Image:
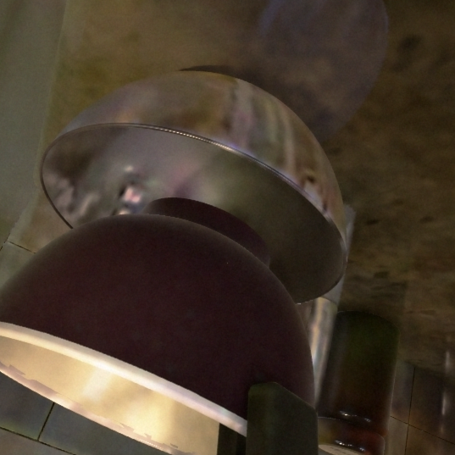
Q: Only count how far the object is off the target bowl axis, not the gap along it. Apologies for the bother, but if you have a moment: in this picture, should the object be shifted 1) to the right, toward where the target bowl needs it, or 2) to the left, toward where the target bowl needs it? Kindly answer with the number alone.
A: 2

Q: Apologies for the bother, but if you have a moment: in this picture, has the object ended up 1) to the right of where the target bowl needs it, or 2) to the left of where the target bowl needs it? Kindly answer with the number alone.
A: 1

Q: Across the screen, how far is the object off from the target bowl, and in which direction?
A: 7 mm to the right

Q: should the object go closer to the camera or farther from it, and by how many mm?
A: farther from the camera, 7 mm

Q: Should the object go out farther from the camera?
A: Yes

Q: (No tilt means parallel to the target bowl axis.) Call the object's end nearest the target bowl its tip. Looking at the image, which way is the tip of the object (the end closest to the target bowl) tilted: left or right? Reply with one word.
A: right

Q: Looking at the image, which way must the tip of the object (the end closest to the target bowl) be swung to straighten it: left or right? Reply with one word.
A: left

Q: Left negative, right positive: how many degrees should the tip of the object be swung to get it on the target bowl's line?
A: -3°
